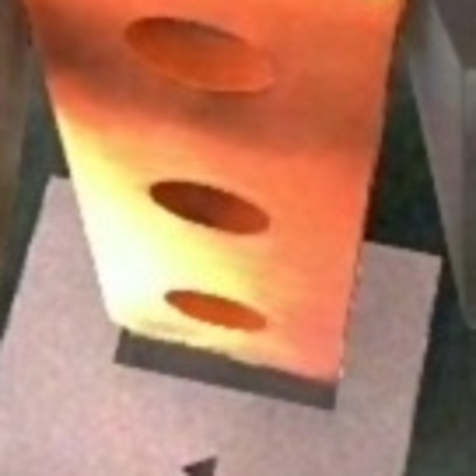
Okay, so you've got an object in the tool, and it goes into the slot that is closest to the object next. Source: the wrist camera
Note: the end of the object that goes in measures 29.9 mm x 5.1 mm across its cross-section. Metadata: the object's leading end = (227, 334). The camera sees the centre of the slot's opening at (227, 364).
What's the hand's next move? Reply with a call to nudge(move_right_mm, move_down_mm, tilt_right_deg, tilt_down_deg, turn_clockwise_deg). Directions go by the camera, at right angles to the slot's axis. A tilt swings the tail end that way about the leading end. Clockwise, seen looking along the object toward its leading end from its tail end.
nudge(-0.4, -0.3, -1, 0, -2)

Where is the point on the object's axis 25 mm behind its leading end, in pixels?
(224, 275)

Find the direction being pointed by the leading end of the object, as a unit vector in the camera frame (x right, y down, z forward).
[-0.02, 0.48, 0.88]

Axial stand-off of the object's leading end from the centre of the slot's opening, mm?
Can't tell exactly when looking along the axis: about 5 to 29 mm. A look from the side would settle it.

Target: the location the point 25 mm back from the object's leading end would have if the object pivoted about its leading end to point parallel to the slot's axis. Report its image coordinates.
(221, 275)

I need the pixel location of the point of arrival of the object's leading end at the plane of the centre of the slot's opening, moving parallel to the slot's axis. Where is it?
(230, 367)
